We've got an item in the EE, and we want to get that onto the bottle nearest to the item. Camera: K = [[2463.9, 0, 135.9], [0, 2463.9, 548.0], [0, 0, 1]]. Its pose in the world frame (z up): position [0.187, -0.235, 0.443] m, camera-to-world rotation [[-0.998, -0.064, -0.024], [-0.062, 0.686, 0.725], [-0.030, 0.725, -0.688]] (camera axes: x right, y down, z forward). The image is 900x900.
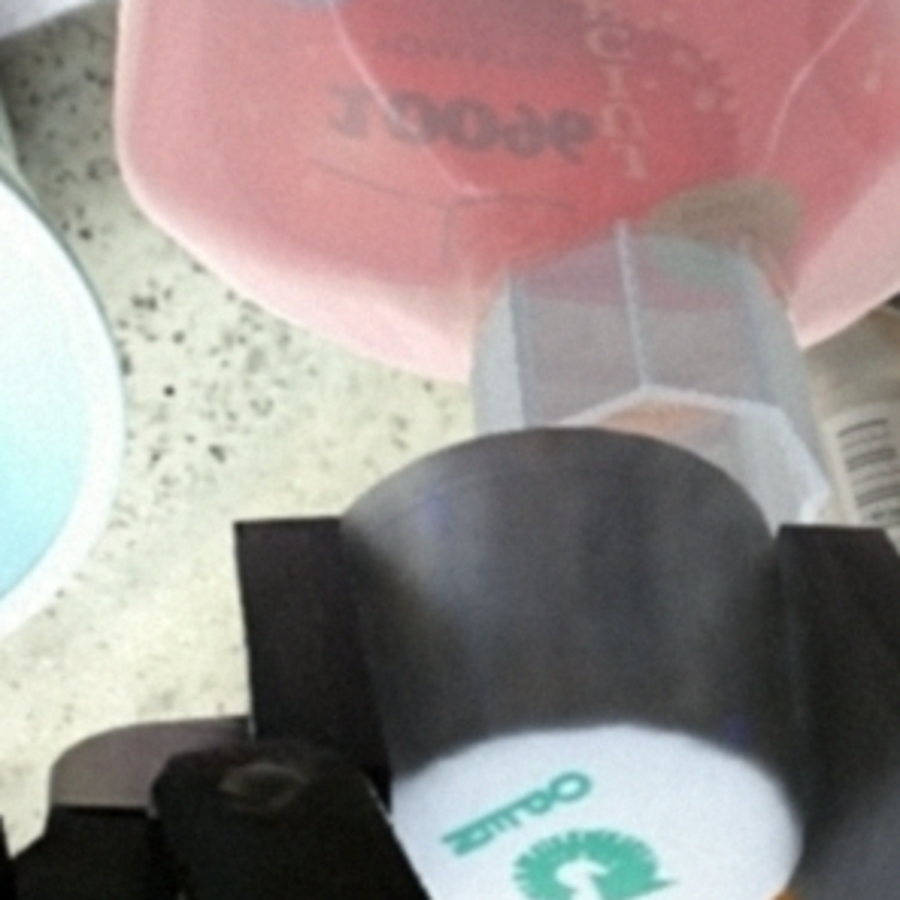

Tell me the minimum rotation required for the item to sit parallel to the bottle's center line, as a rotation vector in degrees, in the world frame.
[1, 1, 0]
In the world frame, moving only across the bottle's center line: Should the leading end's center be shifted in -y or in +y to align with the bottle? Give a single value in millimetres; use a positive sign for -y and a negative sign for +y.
-14
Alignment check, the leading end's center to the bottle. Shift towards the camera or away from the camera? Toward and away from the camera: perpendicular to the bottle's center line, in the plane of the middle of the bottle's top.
Away
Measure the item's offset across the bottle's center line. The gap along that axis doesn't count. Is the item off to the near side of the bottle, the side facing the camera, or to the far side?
near
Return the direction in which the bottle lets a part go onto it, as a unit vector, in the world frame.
[0.00, 0.00, -1.00]
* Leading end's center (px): (538, 589)
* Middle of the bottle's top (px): (655, 508)
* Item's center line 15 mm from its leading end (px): (560, 758)
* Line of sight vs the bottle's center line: 46°
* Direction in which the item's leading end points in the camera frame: [0.01, -0.73, 0.68]
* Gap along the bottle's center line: 22 mm
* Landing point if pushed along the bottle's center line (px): (514, 373)
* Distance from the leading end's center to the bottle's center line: 19 mm
